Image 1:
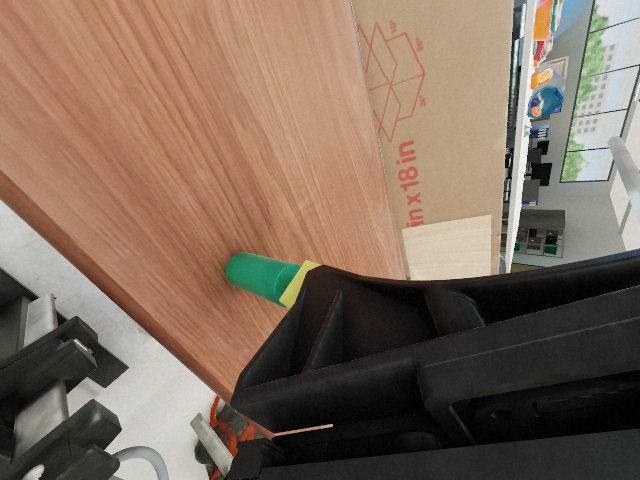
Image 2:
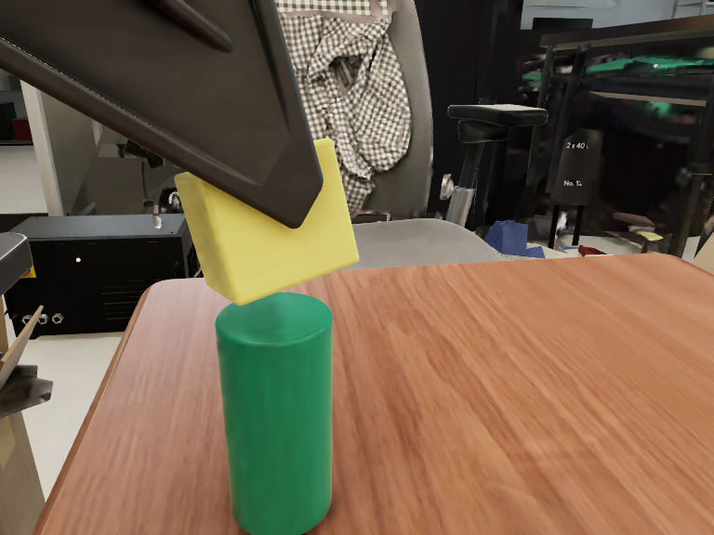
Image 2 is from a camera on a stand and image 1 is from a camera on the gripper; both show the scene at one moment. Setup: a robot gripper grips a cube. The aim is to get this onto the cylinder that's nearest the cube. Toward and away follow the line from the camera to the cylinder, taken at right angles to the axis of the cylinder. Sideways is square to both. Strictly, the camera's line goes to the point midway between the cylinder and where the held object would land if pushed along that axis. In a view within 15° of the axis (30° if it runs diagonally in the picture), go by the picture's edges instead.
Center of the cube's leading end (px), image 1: [307, 290]
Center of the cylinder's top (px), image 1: [292, 285]
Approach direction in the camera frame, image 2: [-0.01, 0.93, 0.37]
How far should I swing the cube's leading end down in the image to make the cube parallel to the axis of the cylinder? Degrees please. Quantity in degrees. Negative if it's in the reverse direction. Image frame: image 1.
+6
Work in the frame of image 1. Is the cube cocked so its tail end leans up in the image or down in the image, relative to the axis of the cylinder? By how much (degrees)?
Down, 6°
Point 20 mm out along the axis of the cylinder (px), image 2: [271, 239]
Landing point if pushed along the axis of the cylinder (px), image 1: [295, 286]
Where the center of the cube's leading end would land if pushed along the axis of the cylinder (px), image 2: [282, 317]
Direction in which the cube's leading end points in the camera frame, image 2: [0.23, 0.94, 0.25]
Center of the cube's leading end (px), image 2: [280, 275]
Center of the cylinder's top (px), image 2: [274, 314]
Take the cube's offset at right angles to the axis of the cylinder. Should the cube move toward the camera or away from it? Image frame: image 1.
toward
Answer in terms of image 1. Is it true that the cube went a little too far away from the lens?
Yes
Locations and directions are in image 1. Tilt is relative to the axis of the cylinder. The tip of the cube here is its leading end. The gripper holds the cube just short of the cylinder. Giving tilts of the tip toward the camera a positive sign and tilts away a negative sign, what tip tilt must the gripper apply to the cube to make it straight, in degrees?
+15°
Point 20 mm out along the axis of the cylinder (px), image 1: [314, 293]
